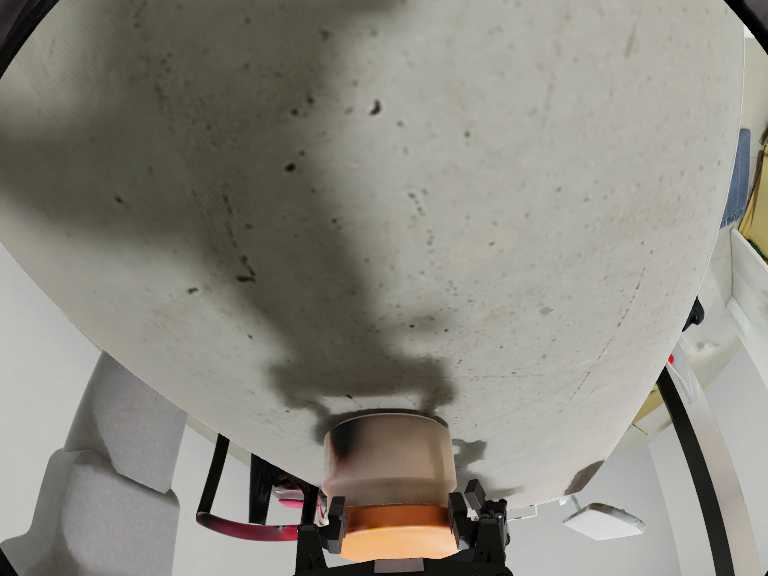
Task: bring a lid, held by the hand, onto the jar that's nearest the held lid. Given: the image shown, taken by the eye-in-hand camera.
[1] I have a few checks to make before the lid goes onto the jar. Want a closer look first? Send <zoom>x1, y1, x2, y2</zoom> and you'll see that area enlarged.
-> <zoom>240, 316, 500, 576</zoom>
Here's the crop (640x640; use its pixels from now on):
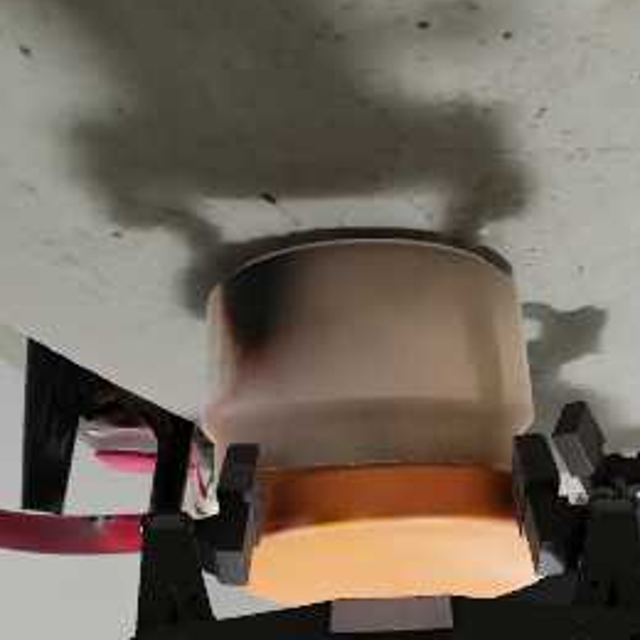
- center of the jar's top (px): (369, 488)
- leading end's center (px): (392, 528)
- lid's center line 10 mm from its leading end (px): (394, 562)
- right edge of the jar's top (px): (524, 477)
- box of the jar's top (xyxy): [214, 460, 524, 507]
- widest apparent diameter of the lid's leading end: 340 px
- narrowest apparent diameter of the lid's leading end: 106 px
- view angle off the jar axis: 81.2°
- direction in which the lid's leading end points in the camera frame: [-0.02, -0.52, 0.85]
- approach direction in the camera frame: [-0.02, -0.70, 0.71]
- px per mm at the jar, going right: 3.7
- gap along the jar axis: 12 mm
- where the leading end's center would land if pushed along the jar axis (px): (390, 487)
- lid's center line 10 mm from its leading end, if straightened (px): (394, 563)
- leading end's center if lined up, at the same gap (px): (370, 529)
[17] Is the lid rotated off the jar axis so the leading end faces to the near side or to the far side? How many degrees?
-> far side, 13.0°
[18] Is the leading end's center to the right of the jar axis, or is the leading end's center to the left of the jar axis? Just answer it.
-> right
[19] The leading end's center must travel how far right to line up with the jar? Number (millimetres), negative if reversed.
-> -6
